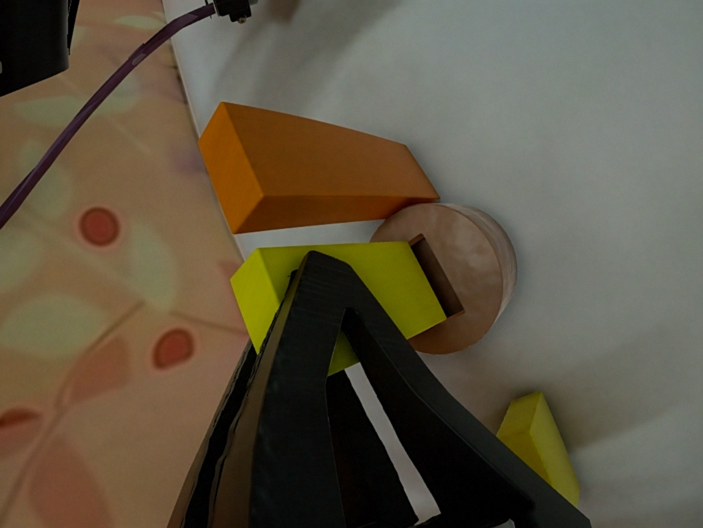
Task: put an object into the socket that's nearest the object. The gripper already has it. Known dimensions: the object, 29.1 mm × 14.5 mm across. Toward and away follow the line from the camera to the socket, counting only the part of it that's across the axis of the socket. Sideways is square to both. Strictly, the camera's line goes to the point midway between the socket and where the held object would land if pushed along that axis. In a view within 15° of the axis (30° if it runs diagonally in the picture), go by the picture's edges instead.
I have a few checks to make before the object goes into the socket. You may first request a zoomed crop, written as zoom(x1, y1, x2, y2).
zoom(140, 130, 480, 470)
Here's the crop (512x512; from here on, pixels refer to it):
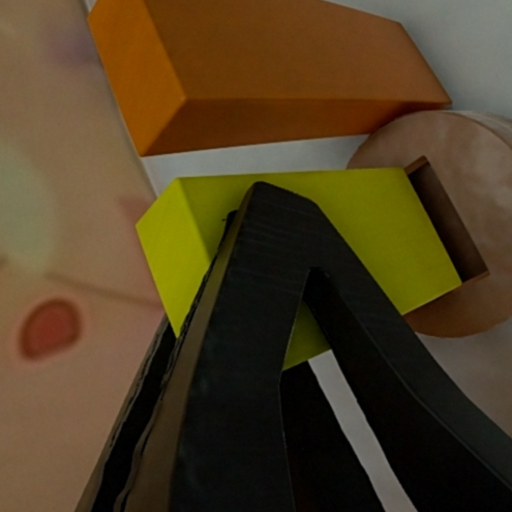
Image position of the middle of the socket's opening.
[430, 229]
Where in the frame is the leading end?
[408, 238]
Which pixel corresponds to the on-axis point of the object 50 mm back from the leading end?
[237, 282]
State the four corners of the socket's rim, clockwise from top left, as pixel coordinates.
[374, 188], [424, 154], [491, 274], [435, 301]
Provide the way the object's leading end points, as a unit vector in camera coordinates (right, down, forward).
[0.64, -0.07, 0.76]
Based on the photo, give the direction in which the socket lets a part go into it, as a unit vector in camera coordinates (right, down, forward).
[0.60, -0.15, 0.78]
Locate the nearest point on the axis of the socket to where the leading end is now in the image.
[425, 232]
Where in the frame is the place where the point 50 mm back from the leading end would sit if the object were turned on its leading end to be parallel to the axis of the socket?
[251, 311]
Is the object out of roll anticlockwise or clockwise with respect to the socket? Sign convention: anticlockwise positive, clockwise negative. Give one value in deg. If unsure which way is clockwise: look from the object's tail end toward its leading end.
+1
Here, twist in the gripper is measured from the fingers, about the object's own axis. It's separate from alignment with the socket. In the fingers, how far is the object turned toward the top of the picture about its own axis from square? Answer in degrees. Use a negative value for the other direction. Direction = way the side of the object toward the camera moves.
-6
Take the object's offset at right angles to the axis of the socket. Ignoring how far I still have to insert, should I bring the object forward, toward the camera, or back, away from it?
I should bring it forward.
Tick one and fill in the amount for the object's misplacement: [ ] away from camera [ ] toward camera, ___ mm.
Away from camera, 5 mm
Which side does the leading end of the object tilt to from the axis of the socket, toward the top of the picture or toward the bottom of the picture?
down
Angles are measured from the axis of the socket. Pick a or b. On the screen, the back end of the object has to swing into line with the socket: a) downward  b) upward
a
